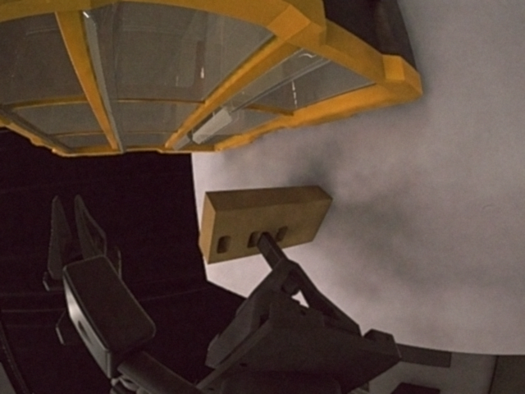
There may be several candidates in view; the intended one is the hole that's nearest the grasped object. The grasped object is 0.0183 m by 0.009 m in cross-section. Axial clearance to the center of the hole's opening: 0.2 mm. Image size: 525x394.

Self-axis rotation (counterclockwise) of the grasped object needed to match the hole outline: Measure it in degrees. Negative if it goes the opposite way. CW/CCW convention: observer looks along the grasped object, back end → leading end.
5.4
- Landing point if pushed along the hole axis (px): [261, 238]
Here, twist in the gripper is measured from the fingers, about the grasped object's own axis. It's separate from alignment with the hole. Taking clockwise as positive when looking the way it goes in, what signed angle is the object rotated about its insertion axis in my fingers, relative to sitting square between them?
-10.8°
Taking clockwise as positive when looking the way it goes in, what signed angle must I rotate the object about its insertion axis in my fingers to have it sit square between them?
10.8°
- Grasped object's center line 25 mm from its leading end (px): [276, 258]
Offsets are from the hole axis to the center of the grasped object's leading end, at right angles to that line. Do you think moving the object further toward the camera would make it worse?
No
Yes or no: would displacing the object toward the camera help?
Yes
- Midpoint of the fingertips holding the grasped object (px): [283, 269]
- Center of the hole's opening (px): [254, 239]
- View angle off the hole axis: 54.3°
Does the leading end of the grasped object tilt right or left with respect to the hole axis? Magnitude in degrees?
0.4° left
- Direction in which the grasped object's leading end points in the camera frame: [-0.46, -0.57, 0.68]
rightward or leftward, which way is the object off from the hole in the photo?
rightward
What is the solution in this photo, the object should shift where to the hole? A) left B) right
A
